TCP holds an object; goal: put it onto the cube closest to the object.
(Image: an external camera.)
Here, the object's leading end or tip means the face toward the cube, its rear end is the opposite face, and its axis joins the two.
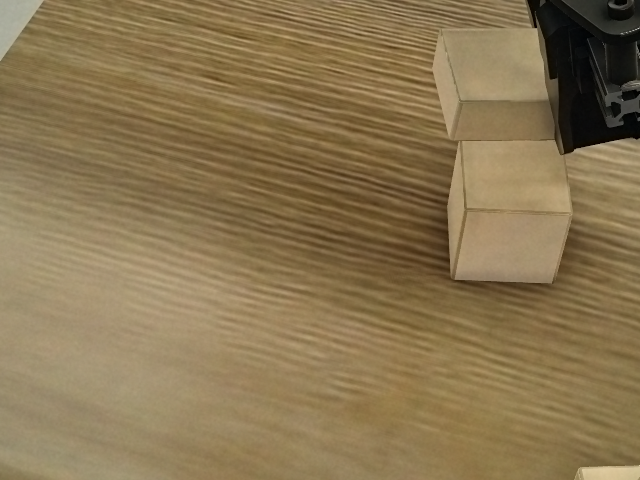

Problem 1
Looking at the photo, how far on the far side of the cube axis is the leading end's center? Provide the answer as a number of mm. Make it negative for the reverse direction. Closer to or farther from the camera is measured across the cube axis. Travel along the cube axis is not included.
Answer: +2.3

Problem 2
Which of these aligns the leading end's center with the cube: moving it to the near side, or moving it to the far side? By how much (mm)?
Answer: 2.3 mm to the near side

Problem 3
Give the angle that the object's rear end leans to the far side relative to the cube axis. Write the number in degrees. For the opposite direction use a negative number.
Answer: +0.9

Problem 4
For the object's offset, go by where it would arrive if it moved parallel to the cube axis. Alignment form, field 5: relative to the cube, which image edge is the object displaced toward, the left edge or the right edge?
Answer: Right edge

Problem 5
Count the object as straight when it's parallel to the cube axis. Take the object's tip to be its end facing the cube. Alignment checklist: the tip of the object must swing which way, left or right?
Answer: right

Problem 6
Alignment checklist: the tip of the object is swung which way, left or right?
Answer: left

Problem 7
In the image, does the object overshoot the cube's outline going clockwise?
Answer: No.
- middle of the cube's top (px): (515, 173)
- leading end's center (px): (551, 102)
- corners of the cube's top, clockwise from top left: (457, 134), (564, 139), (575, 214), (463, 210)
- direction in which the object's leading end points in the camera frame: [-0.09, 0.66, 0.75]
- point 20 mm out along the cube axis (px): (526, 122)
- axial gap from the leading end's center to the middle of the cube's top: 26.5 mm
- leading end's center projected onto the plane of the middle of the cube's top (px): (535, 172)
